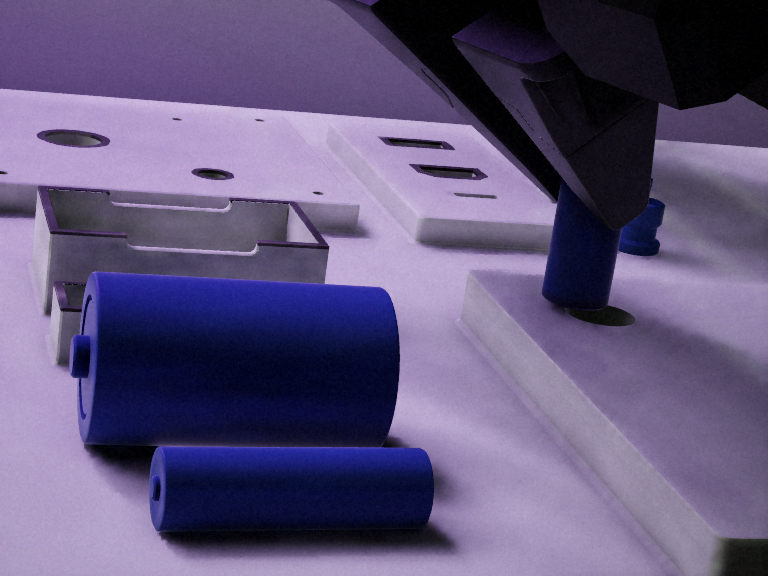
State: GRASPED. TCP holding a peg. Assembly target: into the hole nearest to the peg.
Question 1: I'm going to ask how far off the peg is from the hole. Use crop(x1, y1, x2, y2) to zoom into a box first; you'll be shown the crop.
crop(450, 180, 660, 390)
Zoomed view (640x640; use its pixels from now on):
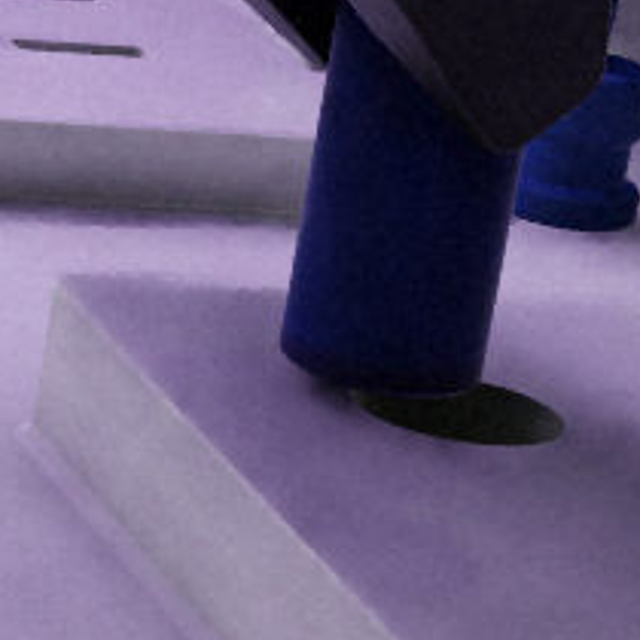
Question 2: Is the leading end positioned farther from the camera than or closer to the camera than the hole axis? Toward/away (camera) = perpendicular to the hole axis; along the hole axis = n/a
Farther
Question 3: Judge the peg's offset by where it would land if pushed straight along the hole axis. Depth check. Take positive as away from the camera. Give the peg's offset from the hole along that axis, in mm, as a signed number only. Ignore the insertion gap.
+2.3
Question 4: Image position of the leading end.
(379, 365)
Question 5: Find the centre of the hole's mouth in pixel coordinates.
(457, 407)
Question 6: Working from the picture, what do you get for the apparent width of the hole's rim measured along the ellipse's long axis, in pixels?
216 px
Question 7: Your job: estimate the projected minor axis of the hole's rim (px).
62 px
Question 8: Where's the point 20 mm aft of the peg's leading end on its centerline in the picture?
(423, 122)
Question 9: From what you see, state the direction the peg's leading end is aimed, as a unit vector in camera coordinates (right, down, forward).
[-0.14, 0.94, 0.30]
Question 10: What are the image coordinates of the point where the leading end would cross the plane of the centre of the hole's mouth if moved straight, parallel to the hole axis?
(375, 384)
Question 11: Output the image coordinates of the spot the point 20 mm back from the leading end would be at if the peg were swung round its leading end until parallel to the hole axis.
(421, 121)
